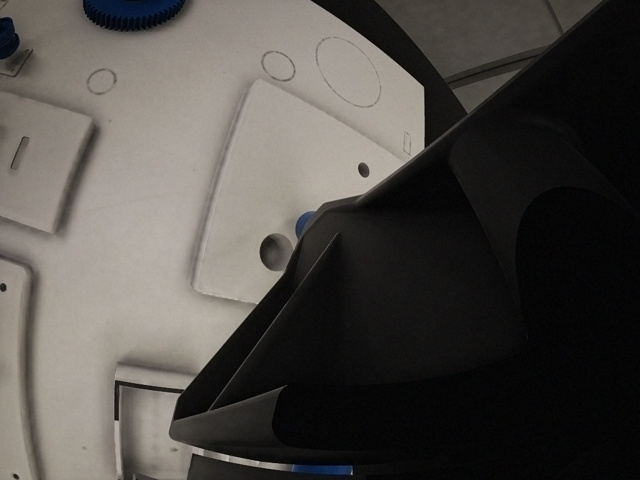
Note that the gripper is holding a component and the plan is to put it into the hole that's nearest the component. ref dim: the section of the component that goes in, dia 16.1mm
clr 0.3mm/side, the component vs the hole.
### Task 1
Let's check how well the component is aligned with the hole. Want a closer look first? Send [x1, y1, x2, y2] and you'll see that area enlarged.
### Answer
[210, 170, 350, 310]
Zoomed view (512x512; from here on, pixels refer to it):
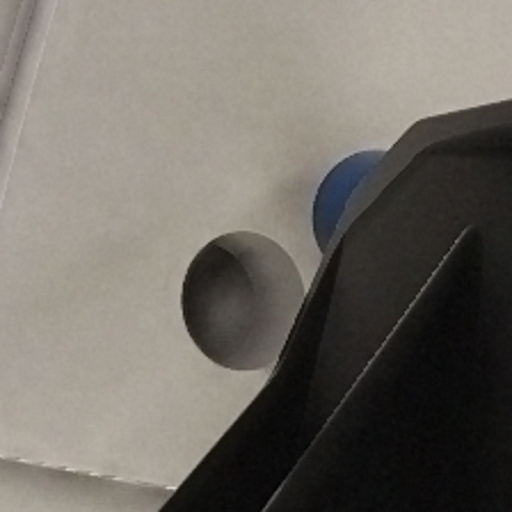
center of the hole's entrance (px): (246, 300)
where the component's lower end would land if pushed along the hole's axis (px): (329, 225)
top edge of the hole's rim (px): (236, 231)
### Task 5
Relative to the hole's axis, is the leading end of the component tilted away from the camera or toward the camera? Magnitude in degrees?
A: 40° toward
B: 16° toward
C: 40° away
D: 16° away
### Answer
D
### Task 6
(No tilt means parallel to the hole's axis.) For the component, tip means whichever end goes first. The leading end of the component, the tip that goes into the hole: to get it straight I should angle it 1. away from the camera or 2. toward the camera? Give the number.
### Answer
2
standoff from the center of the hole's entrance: 0.0106 m
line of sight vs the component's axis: 19°
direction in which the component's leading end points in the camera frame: [-0.34, -0.11, 0.93]
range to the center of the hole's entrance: 12.9 cm
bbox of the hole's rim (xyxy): [182, 231, 305, 369]
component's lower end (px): (375, 216)
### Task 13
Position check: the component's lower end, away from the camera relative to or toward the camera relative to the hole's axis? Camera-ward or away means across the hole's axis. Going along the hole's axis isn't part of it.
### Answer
away
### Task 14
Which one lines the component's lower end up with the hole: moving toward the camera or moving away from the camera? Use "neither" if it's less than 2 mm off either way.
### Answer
toward
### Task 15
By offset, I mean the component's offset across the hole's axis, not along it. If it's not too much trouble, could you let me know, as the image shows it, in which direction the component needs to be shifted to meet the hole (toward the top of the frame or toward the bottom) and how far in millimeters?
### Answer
Toward the bottom of the frame, 7.9 mm
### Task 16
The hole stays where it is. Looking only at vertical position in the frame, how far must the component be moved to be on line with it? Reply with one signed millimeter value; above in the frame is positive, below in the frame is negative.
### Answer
-7.9 mm
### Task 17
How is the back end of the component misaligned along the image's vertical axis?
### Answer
Tilted down
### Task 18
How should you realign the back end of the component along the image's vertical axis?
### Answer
Tilt it up
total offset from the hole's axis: 0.0155 m
